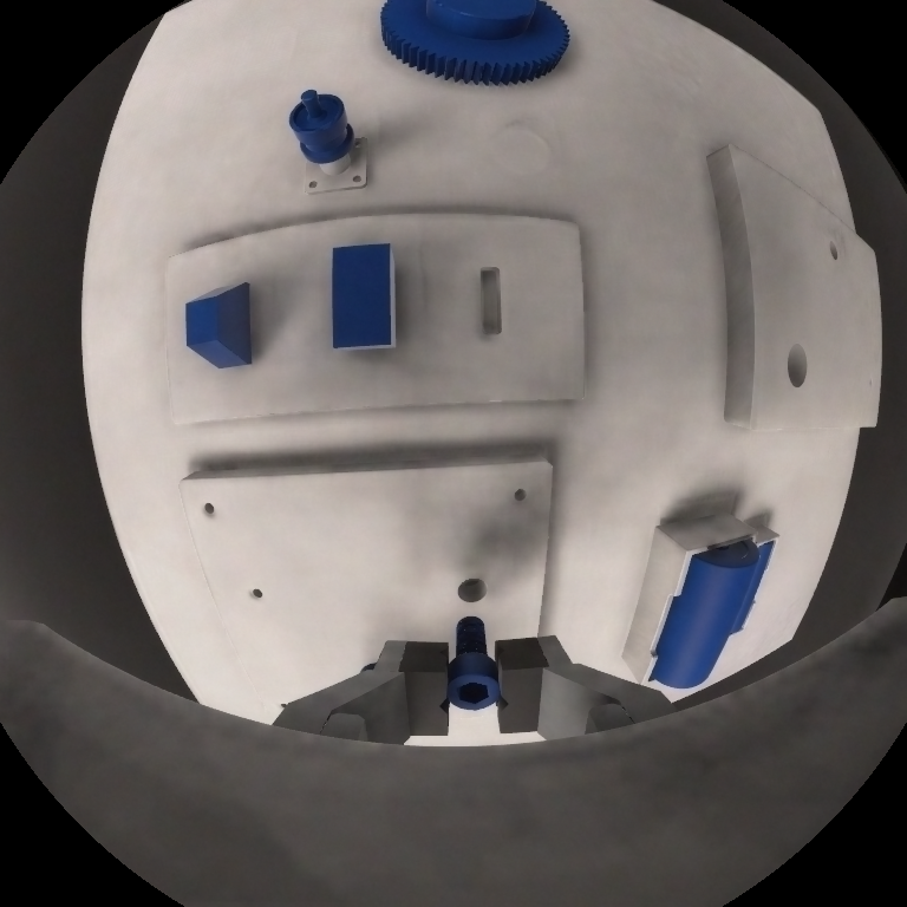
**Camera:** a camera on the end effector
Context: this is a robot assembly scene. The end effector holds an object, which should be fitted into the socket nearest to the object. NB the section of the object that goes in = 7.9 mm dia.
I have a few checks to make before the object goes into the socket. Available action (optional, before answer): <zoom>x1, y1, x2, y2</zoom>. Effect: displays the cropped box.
<zoom>390, 520, 570, 700</zoom>
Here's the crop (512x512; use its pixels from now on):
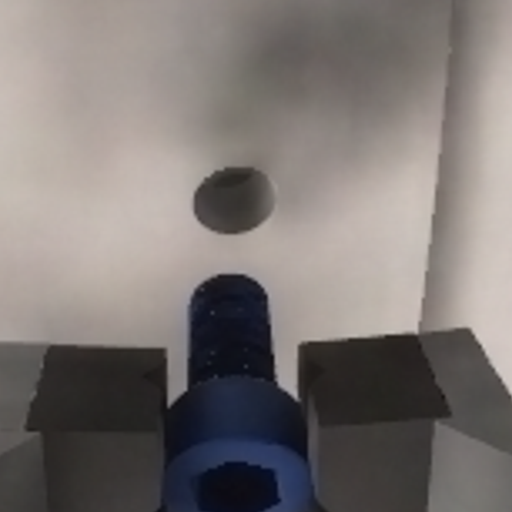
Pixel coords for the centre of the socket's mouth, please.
(235, 201)
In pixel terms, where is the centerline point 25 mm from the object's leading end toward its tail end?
(235, 468)
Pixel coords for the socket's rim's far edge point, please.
(242, 232)
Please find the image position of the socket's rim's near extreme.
(228, 169)
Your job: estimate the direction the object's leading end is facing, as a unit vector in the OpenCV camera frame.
[0.02, -0.12, 0.99]
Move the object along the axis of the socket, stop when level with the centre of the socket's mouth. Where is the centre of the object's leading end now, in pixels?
(215, 243)
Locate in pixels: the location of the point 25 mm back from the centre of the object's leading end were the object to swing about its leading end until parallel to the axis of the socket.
(269, 492)
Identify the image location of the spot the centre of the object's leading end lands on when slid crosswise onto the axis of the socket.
(250, 259)
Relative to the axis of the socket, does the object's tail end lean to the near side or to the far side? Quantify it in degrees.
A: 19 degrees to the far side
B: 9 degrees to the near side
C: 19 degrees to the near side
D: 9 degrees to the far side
B
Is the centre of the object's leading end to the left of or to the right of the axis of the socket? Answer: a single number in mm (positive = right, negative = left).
-3
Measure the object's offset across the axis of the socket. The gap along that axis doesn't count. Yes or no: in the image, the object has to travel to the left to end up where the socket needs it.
No
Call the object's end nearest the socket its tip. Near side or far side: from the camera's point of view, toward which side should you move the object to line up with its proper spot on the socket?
Near side
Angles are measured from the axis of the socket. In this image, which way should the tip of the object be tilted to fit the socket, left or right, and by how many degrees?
Left, 5 degrees
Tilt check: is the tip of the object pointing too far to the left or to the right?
right
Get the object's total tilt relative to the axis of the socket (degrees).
10 degrees
